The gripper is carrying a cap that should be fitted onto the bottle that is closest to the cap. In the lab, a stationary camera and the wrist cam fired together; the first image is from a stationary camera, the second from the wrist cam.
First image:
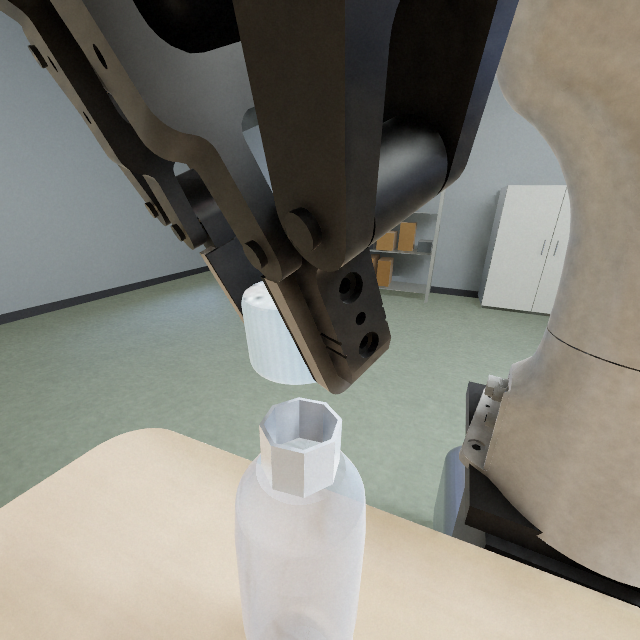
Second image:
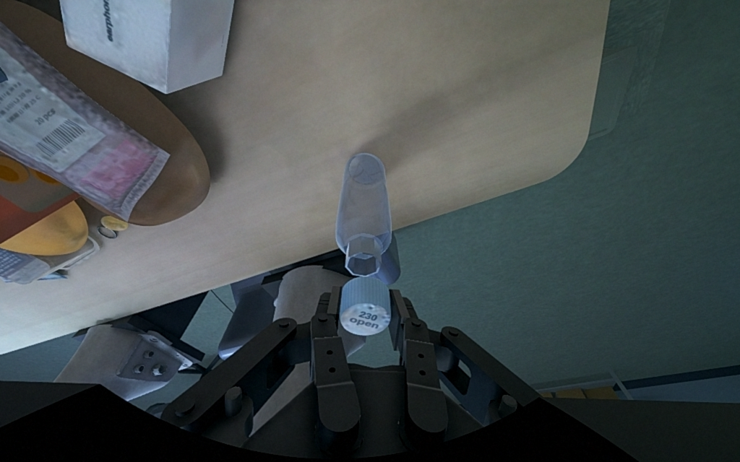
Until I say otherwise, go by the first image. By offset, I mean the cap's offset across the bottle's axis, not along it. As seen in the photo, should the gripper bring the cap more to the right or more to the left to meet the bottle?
It should bring it more to the left.

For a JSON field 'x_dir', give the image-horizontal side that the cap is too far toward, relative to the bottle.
right

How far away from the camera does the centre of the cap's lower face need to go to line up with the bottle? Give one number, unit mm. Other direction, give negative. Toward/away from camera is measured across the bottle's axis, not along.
-2.7

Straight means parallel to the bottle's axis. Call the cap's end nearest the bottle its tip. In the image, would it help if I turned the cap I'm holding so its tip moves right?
No

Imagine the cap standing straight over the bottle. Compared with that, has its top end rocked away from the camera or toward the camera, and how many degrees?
Toward the camera, 4 degrees.

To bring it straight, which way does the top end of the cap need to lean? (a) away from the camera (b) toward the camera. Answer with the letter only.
a
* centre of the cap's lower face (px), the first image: (303, 353)
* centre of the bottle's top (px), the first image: (301, 421)
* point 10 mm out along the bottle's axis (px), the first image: (301, 397)
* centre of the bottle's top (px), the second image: (363, 265)
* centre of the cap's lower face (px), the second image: (365, 293)
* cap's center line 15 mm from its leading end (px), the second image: (365, 310)
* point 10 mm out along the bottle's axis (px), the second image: (363, 275)
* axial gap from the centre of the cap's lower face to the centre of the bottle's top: 25.1 mm
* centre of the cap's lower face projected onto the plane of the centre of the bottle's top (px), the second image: (365, 267)
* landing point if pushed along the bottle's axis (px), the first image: (303, 416)
